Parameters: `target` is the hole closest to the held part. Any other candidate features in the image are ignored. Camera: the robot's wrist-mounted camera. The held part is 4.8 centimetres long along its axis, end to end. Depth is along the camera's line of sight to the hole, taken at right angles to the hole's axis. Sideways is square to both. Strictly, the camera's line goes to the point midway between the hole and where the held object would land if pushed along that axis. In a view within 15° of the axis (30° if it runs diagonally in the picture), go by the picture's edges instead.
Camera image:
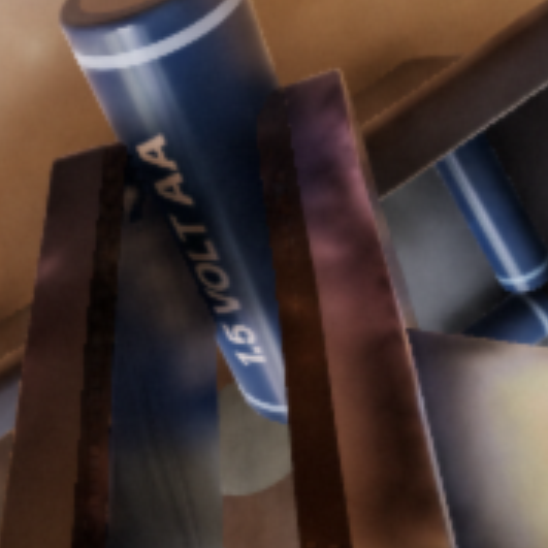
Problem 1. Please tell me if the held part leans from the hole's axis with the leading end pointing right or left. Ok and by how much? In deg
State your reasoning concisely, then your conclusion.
Leading end at [307, 373]
30 mm back along its center line: [214, 157]
If it were straight, that would be at [167, 166]
The difference has a component of 41.0 px right
At about 11.24 px/mm, that's 41.0 / 11.24 = 3.6 mm
Its back end leans asin(3.6 / 30) = 7° that way, so its leading end points left
Answer: left, 7°
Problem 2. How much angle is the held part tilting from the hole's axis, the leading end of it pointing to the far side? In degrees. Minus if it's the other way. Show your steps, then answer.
If it were straight, the held part would be seen about 46° from end-on
It's seen about 41° from end-on
Its back end leans 46 - 41 = 5° to the near side, so its leading end points to the far side
Answer: +5
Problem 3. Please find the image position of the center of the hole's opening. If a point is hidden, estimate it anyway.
[252, 428]
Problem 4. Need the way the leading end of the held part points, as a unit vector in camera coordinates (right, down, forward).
[0.34, 0.77, 0.53]
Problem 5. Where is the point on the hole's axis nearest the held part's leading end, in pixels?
[238, 409]
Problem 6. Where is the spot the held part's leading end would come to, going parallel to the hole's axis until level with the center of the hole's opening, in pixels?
[320, 392]
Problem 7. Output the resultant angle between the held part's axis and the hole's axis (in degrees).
9°
